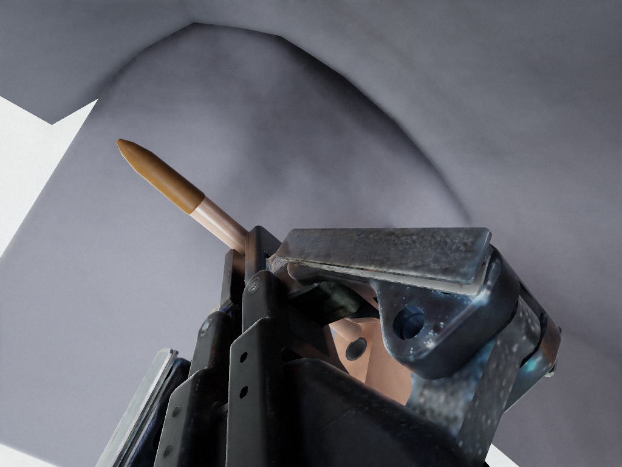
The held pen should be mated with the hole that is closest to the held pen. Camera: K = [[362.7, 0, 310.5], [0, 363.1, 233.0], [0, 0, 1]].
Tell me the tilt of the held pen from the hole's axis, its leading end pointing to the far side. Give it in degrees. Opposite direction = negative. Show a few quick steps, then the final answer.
If it were straight, the held pen would be seen about 54° from end-on
It's seen about 53° from end-on
Its back end leans 54 - 53 = 1° to the near side, so its leading end points to the far side
Answer: 1
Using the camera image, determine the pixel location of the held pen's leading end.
(355, 333)
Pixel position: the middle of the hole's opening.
(356, 348)
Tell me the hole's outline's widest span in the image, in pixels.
22 px
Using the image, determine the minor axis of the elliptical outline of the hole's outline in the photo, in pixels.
14 px
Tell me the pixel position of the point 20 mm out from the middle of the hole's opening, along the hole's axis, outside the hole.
(329, 324)
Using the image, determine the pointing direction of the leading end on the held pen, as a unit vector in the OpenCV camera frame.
[0.69, 0.63, 0.36]
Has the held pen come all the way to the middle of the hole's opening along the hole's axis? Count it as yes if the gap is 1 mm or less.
no
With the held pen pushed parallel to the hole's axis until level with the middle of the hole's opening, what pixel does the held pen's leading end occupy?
(362, 340)
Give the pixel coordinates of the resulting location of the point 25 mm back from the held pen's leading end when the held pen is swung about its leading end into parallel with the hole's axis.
(321, 301)
